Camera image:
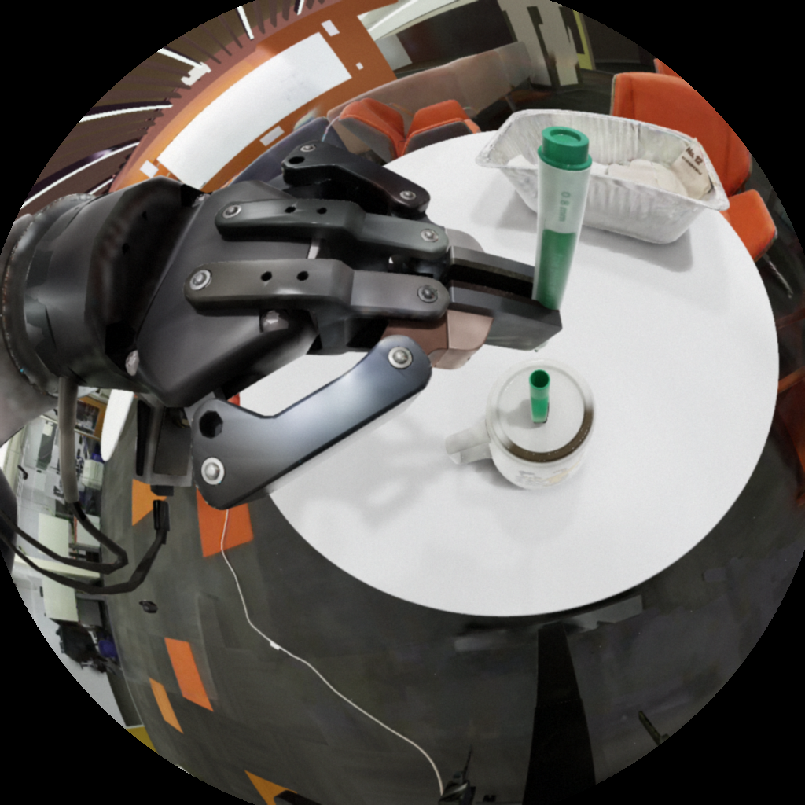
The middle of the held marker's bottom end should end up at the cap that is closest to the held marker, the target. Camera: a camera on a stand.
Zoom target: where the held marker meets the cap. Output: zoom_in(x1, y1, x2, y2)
zoom_in(470, 320, 570, 420)
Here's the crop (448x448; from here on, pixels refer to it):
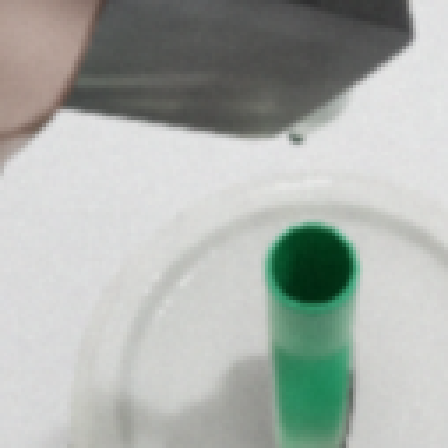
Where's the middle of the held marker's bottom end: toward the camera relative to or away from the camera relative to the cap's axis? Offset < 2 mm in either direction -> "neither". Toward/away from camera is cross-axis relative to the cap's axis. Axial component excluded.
away
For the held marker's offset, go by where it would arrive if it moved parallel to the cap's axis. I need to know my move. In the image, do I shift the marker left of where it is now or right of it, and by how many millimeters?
Right of it, 1.6 mm
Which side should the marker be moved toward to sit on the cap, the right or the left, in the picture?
right
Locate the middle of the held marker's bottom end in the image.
[295, 143]
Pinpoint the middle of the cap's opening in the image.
[311, 265]
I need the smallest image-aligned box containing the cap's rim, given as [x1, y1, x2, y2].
[270, 226, 353, 305]
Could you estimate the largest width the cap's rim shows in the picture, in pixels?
84
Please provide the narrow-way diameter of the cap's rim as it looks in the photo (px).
78
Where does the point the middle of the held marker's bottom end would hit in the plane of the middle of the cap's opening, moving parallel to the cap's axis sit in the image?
[297, 210]
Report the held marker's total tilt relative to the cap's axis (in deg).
9.0
